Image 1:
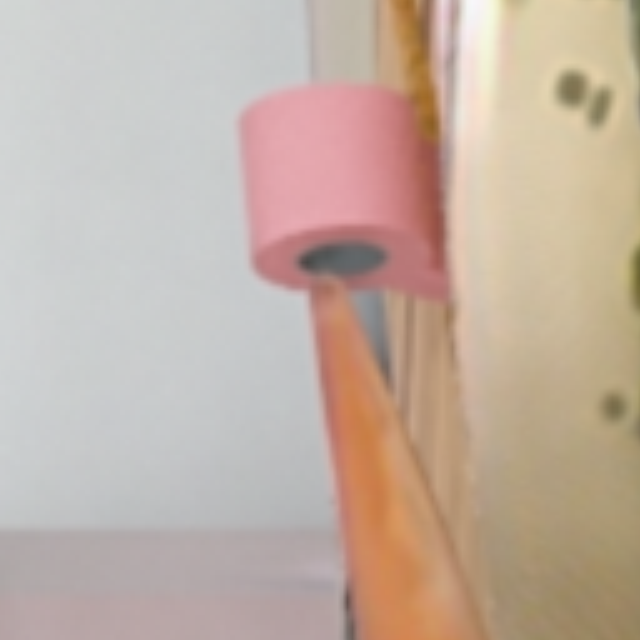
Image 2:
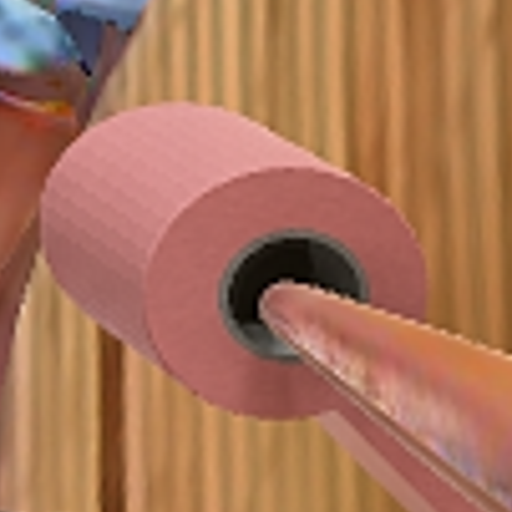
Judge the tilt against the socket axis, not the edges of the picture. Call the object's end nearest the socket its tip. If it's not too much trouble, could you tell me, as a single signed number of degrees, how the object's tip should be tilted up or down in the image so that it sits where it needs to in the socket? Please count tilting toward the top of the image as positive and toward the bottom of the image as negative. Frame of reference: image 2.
-6.5°
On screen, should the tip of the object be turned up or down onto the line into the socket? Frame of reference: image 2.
down
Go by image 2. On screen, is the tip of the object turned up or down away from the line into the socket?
up
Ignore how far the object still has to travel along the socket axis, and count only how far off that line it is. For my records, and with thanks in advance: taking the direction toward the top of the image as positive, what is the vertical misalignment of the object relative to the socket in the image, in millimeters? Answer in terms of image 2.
+2.3 mm
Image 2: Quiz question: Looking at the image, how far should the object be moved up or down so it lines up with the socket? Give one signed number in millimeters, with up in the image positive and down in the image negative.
-2.3 mm
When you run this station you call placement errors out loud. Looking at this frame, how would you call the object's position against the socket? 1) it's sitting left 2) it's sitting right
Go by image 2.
1
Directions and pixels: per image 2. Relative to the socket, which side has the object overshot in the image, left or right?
Left
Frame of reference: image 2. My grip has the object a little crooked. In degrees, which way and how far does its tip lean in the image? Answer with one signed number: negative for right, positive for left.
6.0°
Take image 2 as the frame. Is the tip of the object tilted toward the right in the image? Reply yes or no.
no
